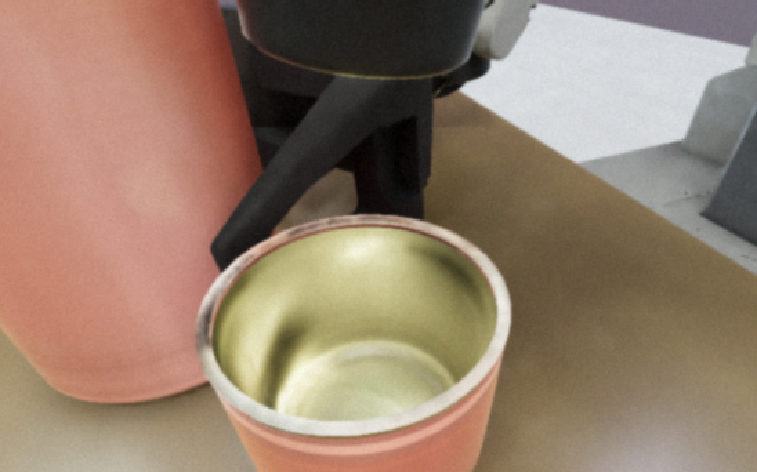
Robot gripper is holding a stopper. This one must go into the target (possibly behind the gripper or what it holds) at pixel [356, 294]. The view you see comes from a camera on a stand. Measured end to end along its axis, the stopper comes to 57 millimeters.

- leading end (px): [359, 42]
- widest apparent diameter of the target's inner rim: 293 px
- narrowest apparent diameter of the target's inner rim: 196 px
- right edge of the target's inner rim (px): [493, 280]
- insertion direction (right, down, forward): [0.02, 0.77, 0.64]
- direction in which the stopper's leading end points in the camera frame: [-0.12, 0.74, 0.67]
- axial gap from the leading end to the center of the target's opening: 0.0468 m
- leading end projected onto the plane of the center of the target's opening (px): [377, 285]

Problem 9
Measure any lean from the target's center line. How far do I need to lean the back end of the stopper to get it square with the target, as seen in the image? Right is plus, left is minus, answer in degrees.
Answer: -7°

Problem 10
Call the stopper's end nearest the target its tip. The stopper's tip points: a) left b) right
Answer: a

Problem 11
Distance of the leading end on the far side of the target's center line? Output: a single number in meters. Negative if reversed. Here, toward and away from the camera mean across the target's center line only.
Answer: 0.0021

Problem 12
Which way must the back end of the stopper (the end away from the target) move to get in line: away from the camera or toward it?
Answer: Away from the camera
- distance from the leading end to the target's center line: 0.0052 m
